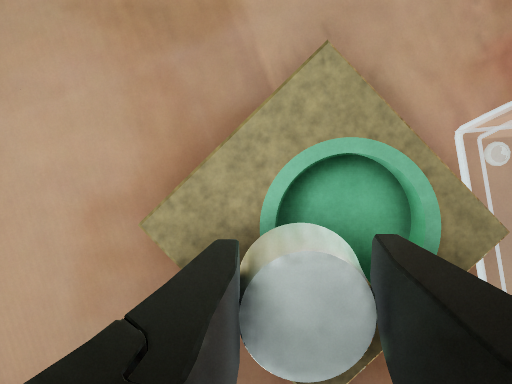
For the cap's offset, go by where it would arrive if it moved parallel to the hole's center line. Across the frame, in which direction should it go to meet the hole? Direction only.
right
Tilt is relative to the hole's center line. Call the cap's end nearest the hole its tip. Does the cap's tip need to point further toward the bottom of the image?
Yes
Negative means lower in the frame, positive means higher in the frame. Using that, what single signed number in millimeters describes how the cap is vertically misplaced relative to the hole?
-9.8 mm
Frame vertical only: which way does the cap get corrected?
Toward the top
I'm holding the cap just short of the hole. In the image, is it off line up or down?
down
